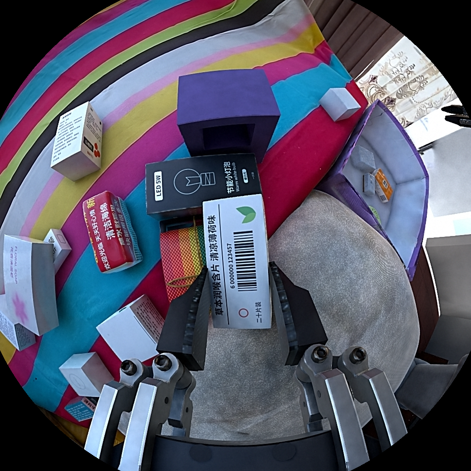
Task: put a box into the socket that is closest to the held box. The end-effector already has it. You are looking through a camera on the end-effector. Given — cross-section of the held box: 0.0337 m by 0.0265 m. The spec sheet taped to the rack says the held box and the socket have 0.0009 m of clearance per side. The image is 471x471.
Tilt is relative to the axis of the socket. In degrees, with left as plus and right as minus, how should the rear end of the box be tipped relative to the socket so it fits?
-3°
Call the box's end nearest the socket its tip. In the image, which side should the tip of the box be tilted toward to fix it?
Left
